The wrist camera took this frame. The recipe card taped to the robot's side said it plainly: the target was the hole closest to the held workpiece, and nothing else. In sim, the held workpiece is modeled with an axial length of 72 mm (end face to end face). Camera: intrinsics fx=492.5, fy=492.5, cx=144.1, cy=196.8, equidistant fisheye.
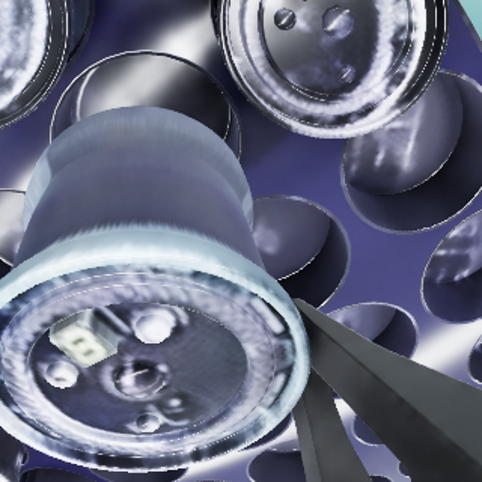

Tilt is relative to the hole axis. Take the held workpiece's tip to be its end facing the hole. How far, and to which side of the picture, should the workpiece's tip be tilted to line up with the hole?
5° to the right
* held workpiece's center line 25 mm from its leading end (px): (138, 255)

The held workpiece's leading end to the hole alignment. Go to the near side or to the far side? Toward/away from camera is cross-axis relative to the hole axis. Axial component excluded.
near side

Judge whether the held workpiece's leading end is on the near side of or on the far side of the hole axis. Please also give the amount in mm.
4.1 mm to the far side
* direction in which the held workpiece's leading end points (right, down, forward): [-0.01, -0.50, 0.86]
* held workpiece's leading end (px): (138, 208)
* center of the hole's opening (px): (145, 146)

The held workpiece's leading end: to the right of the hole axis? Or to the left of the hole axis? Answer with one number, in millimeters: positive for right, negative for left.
1.7

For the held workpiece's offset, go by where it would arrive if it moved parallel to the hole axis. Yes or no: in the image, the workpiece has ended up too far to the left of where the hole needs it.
No
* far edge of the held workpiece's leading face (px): (122, 290)
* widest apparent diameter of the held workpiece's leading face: 217 px
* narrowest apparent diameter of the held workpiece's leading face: 187 px
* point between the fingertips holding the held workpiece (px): (137, 326)
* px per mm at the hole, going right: 2.6
